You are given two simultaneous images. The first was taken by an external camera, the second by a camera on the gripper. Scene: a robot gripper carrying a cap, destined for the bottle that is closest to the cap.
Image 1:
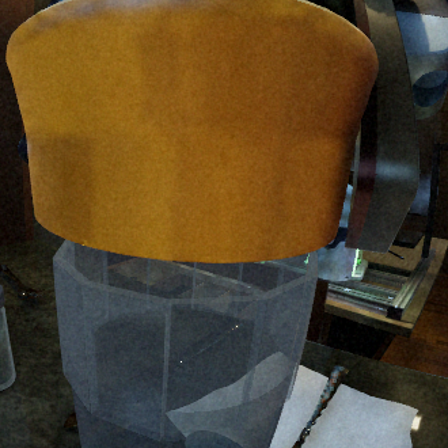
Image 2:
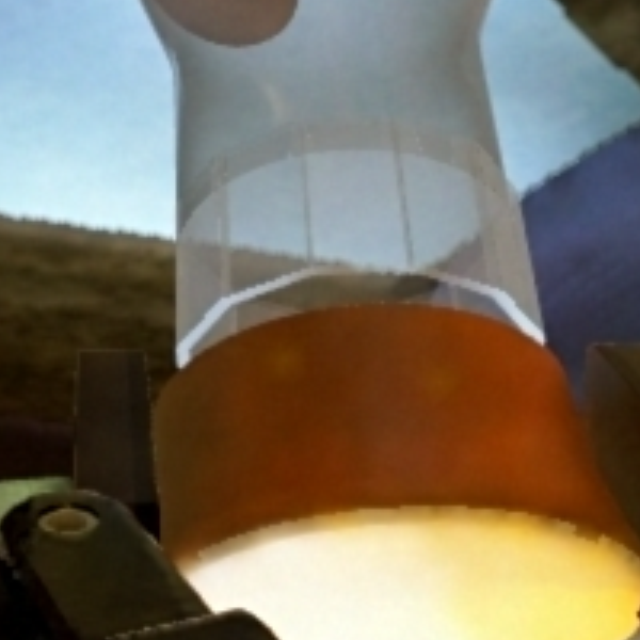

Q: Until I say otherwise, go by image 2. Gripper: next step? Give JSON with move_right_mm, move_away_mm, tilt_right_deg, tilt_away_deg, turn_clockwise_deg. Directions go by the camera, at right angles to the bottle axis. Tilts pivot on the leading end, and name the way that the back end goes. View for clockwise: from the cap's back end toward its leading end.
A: {"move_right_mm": 0.3, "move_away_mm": 0.0, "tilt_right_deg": -2, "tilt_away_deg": -2, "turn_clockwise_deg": 0}
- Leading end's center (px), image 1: (186, 212)
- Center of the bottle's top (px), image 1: (187, 247)
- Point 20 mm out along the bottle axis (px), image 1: (190, 116)
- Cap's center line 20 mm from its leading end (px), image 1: (191, 79)
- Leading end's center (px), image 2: (357, 412)
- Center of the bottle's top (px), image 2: (356, 369)
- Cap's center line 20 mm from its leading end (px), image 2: (381, 588)
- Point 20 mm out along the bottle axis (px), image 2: (371, 534)
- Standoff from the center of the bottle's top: 6 mm
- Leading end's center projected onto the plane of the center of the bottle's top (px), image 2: (353, 369)
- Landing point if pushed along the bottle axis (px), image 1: (185, 247)
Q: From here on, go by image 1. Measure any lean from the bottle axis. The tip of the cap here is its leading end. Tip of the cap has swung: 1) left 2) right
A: 1
